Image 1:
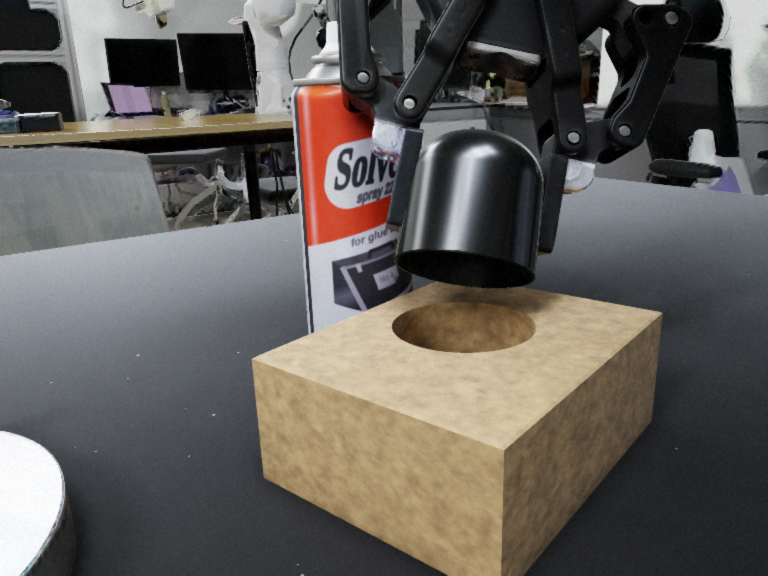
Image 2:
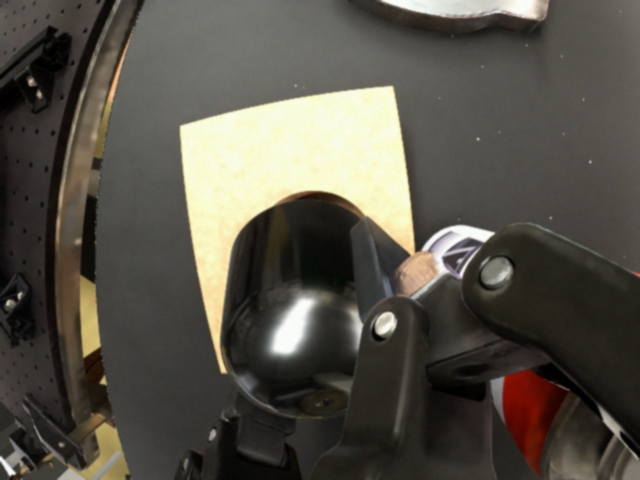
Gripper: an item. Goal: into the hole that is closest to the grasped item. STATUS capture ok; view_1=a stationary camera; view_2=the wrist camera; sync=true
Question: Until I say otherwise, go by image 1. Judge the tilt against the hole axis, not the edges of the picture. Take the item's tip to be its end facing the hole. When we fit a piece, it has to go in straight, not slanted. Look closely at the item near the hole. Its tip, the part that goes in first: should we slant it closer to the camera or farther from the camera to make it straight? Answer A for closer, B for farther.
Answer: B
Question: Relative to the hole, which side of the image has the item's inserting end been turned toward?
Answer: Left
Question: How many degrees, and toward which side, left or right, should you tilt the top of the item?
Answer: 7.4 degrees, left
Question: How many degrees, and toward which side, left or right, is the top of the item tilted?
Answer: 7.4 degrees, right
